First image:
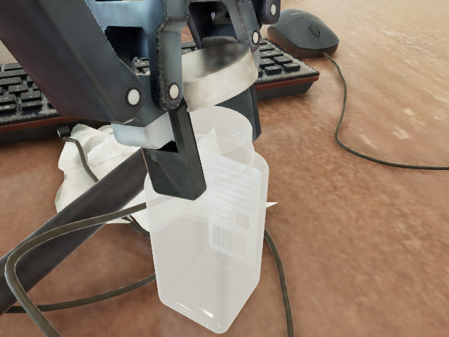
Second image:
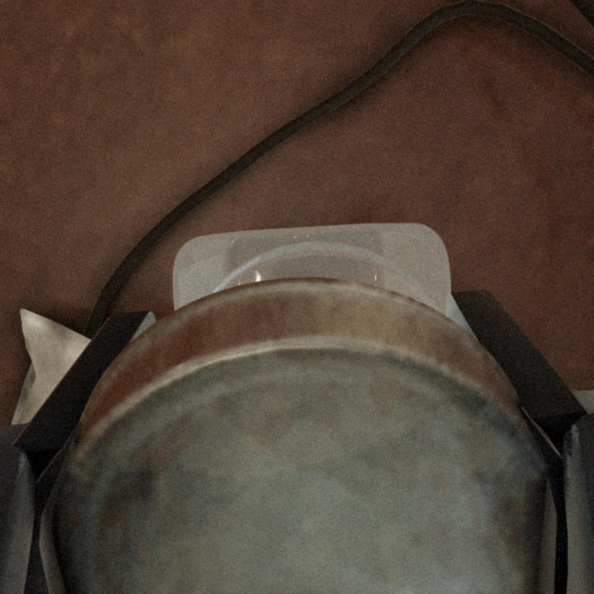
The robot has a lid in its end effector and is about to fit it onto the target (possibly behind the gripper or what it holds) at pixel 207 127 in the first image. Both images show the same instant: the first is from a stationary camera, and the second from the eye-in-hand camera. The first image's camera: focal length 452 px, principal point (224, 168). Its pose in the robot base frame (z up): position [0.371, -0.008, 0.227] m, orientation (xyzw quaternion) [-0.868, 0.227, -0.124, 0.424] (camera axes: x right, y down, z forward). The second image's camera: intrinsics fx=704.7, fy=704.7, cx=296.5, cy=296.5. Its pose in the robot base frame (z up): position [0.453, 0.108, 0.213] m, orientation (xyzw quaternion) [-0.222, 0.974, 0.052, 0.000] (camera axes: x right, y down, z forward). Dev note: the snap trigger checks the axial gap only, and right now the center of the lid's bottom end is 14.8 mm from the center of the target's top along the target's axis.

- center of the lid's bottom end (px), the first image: (201, 89)
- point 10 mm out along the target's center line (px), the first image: (207, 105)
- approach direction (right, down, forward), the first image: [-0.02, 0.79, 0.61]
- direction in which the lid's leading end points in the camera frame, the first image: [0.28, 0.85, 0.45]
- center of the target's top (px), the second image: (319, 405)
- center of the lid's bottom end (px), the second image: (302, 481)
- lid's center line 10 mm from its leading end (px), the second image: (304, 558)
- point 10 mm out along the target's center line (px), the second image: (320, 429)
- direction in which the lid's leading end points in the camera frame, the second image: [-0.01, -0.43, 0.90]
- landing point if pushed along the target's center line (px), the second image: (304, 437)
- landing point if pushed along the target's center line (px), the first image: (202, 122)

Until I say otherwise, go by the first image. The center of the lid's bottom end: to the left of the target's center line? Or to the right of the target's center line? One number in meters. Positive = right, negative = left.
-0.0021

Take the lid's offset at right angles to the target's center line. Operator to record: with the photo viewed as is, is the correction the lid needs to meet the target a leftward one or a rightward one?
Rightward

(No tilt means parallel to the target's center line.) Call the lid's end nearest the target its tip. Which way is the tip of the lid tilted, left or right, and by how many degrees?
Right, 17 degrees

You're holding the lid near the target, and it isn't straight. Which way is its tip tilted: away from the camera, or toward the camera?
toward

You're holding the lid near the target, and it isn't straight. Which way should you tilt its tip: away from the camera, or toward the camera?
away

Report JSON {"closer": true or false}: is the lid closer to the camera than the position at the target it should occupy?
{"closer": false}

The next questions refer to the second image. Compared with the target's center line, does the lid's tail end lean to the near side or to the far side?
far side

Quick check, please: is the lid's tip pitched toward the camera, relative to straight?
Yes
